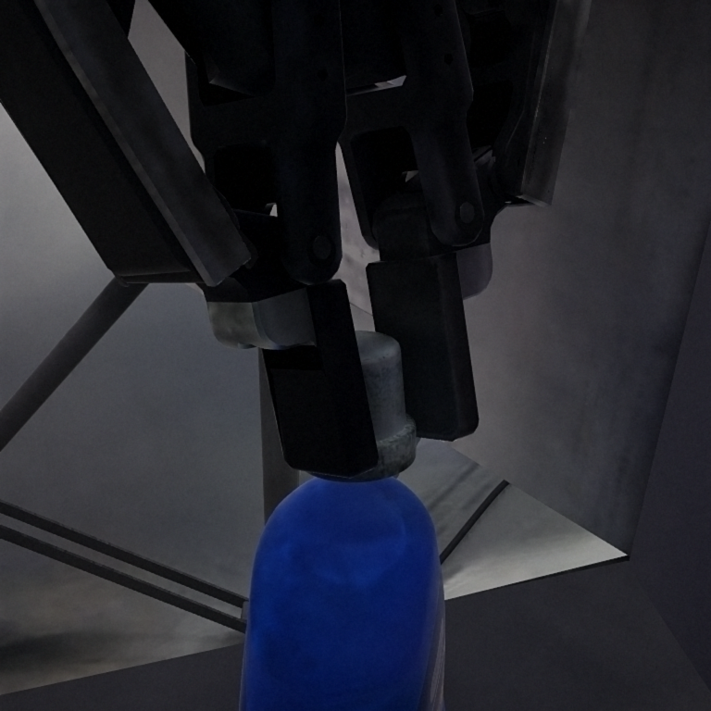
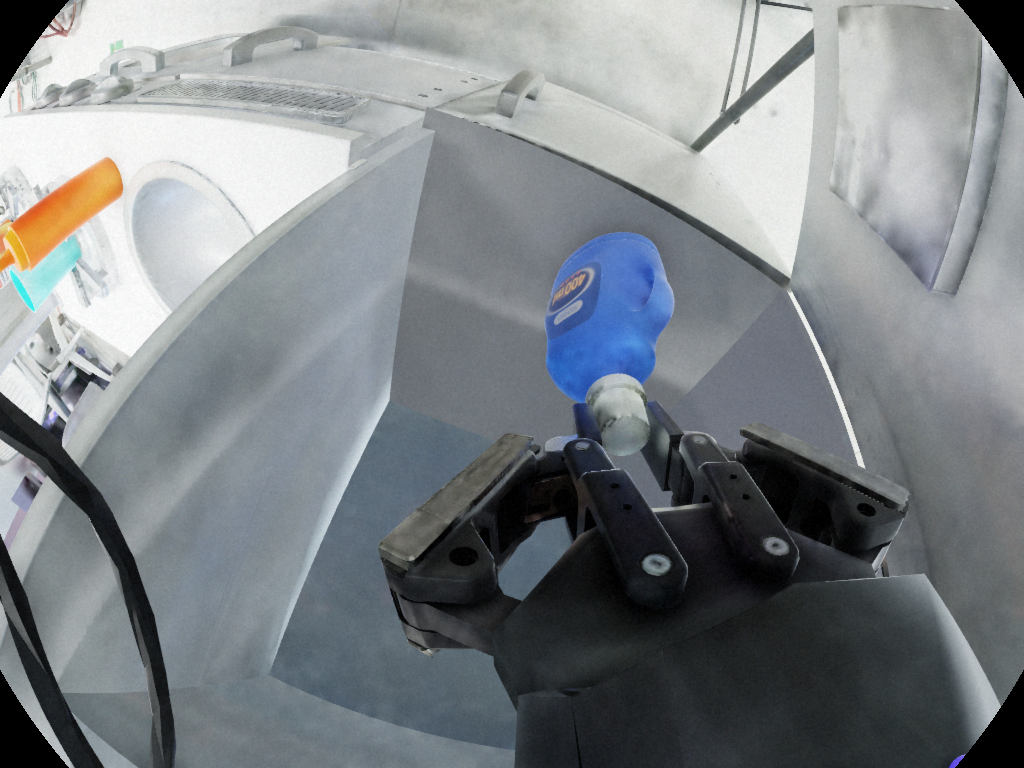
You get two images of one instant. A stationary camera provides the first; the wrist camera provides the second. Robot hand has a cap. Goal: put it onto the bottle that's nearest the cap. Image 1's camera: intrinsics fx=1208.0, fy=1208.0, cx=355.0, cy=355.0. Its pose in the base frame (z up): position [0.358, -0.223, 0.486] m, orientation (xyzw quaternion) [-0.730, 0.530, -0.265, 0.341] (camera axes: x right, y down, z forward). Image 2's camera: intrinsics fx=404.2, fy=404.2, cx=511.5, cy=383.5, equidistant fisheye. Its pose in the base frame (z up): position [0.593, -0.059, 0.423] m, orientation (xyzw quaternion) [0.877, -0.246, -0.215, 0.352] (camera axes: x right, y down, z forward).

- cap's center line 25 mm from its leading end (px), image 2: [625, 437]
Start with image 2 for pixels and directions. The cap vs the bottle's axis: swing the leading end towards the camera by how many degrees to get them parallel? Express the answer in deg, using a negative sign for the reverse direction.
15
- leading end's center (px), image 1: [355, 456]
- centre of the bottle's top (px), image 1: [348, 505]
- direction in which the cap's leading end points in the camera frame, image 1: [0.02, 0.93, 0.36]
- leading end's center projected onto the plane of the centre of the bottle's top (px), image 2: [615, 386]
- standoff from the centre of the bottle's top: 8 mm
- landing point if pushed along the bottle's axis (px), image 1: [354, 481]
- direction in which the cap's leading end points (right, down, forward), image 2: [0.05, -0.52, 0.85]
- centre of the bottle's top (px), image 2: [602, 391]
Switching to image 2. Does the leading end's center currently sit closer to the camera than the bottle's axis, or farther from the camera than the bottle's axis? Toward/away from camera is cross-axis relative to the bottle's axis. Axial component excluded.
closer
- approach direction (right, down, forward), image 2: [0.20, -0.72, 0.66]
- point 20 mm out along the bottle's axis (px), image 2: [599, 428]
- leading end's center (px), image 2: [614, 399]
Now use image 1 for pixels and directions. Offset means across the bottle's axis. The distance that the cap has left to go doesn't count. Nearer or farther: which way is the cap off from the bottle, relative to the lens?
Farther
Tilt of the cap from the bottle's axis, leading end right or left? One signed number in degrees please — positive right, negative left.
3
